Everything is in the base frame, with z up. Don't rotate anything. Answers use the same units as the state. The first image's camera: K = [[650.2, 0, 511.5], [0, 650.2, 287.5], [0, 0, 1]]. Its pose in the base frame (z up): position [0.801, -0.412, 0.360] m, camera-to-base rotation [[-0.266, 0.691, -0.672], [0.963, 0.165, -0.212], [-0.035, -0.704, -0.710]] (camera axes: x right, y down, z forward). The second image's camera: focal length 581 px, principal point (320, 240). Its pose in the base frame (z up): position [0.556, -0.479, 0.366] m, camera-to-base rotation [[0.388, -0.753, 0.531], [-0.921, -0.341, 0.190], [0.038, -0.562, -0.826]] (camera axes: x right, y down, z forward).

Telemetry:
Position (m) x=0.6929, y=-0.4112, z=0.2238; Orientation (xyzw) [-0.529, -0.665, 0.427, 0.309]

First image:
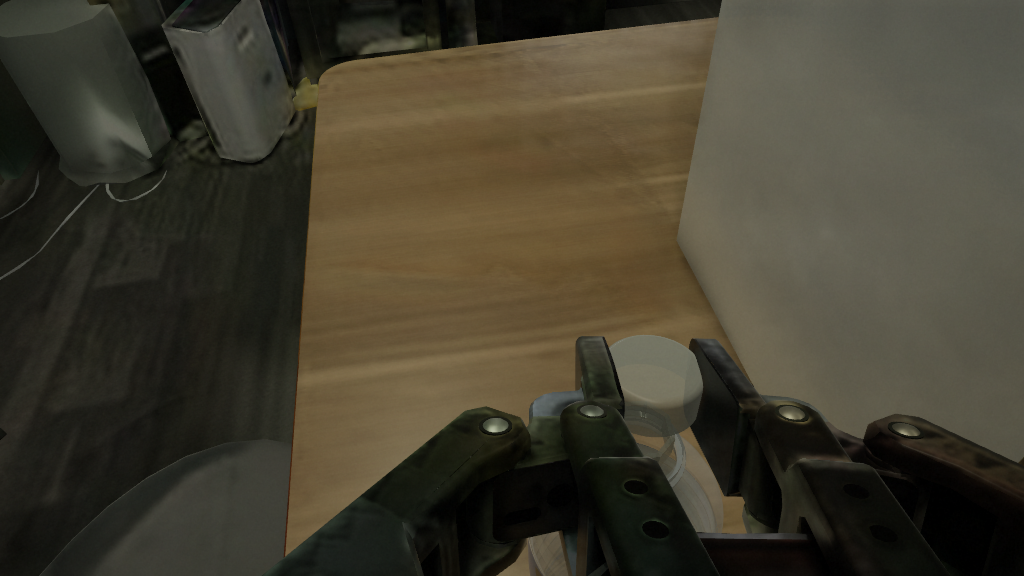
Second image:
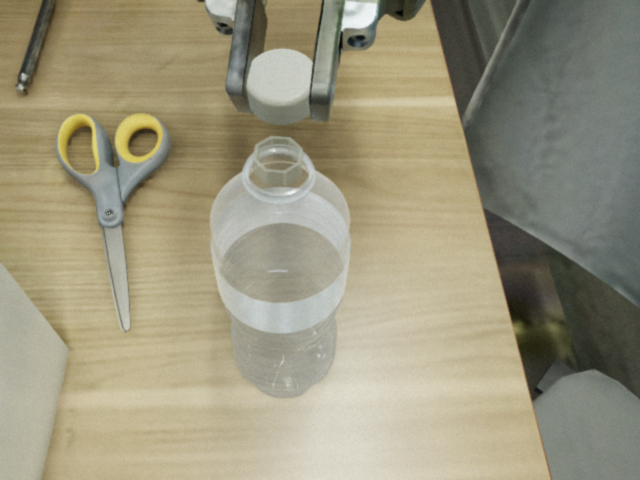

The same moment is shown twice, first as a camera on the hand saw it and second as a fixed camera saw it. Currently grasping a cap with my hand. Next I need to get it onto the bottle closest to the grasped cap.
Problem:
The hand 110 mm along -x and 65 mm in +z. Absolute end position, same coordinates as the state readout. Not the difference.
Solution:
x=0.5829, y=-0.4112, z=0.2888

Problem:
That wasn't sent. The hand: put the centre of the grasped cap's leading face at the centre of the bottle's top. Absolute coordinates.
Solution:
x=0.6865, y=-0.4116, z=0.2000

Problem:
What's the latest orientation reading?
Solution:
[-0.529, -0.665, 0.427, 0.309]
